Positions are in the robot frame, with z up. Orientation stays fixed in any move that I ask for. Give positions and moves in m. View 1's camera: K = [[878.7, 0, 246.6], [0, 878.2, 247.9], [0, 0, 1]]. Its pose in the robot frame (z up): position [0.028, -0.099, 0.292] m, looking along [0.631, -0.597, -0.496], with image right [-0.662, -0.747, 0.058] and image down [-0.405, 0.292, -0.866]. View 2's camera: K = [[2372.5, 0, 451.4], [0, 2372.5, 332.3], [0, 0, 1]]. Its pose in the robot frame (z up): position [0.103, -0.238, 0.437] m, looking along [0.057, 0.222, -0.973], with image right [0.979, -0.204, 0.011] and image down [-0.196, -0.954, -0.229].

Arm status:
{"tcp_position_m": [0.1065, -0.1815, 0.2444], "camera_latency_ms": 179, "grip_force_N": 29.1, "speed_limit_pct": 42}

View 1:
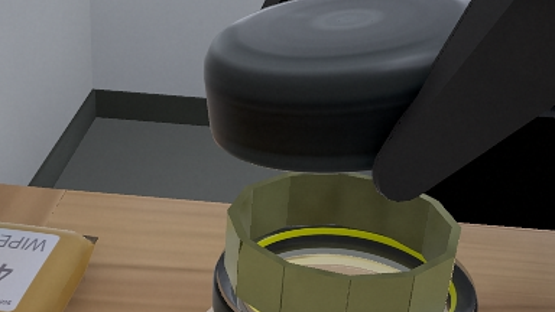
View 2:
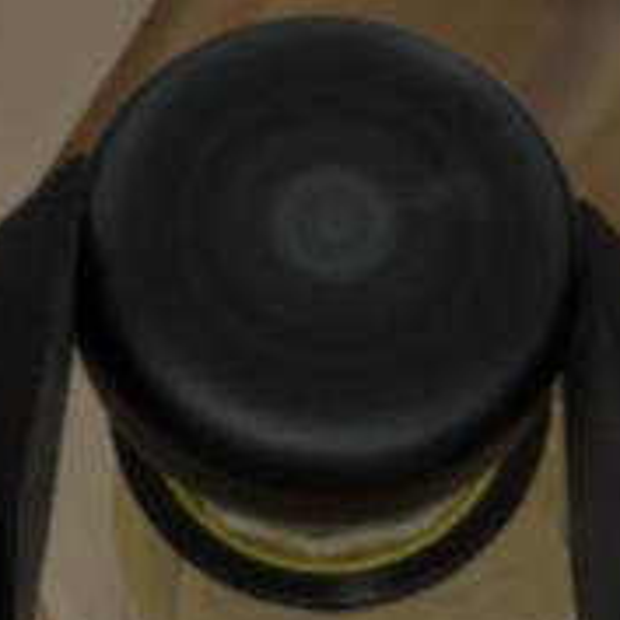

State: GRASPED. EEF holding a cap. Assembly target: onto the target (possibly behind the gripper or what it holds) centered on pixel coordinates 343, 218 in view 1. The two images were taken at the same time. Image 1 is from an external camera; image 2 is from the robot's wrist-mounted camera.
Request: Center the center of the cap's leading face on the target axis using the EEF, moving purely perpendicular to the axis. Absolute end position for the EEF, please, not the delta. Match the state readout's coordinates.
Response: [0.1063, -0.1819, 0.2444]
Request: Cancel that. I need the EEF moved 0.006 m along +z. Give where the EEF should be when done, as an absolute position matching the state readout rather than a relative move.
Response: [0.1065, -0.1815, 0.2504]
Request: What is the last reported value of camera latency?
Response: 179 ms
